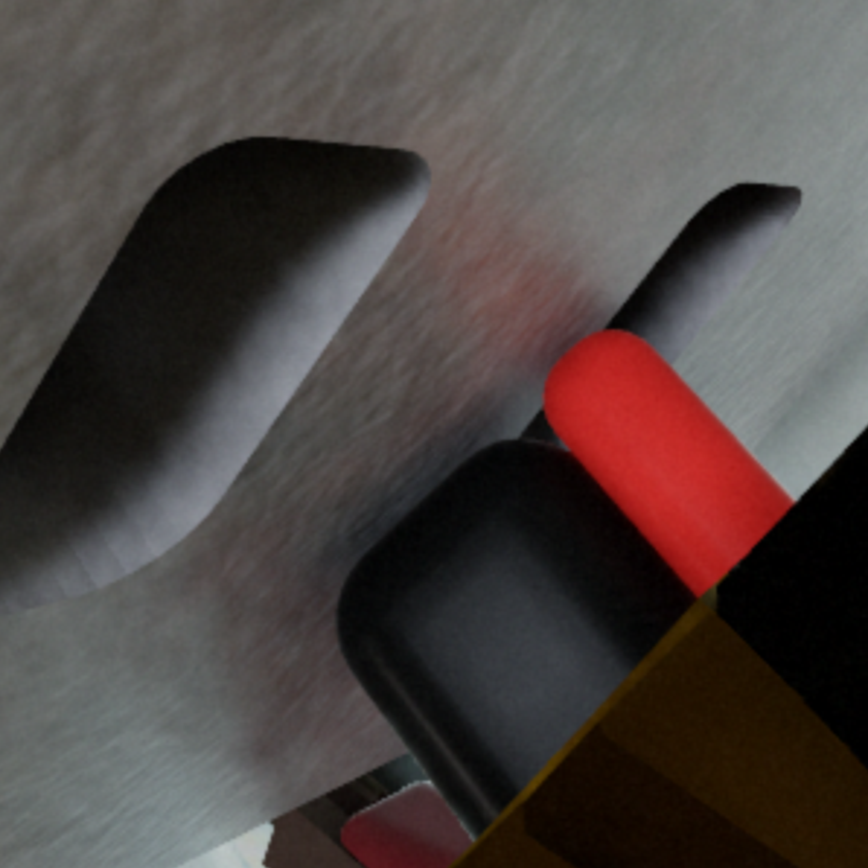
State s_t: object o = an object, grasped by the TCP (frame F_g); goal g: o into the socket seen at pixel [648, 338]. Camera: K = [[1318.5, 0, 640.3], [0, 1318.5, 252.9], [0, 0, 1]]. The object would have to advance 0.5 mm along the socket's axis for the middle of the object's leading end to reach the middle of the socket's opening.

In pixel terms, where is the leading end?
(481, 459)
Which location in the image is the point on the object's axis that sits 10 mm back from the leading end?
(615, 621)
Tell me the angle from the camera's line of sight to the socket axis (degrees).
71°
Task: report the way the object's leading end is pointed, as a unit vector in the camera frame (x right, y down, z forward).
[-0.65, -0.68, 0.35]
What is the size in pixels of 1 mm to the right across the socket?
19.3
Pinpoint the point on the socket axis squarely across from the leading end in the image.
(655, 345)
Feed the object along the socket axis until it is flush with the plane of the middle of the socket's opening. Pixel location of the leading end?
(474, 451)
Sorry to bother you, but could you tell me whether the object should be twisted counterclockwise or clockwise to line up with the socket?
Counterclockwise
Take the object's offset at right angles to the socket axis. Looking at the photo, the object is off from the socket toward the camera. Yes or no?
Yes
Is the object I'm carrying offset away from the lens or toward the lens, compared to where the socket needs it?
It's offset toward the lens.
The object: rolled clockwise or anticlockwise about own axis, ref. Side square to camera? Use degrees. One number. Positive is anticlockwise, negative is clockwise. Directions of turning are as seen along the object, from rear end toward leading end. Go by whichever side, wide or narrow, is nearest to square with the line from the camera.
9
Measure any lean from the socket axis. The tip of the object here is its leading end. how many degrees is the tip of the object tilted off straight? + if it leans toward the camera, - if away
+2°
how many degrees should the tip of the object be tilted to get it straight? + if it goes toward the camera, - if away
-2°
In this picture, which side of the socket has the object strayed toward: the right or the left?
It has strayed toward the left.
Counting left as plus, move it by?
-10.1 mm
